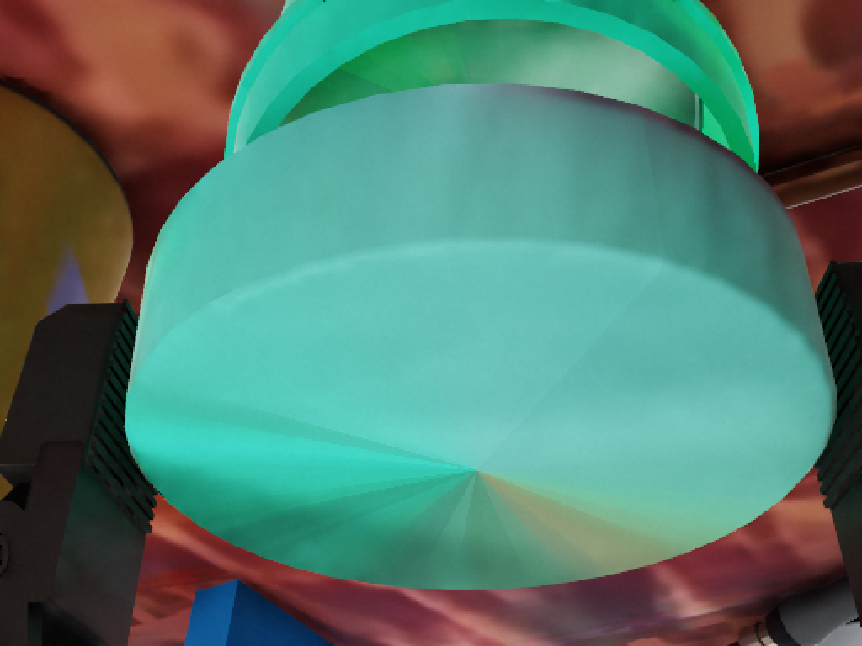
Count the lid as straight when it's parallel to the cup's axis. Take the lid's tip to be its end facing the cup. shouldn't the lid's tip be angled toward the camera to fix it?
no

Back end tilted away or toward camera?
away

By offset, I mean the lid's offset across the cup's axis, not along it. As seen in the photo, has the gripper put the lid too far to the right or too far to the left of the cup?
It has put it too far to the left.

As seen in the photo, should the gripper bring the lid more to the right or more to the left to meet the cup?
It should bring it more to the right.

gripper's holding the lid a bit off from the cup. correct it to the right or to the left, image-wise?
to the right
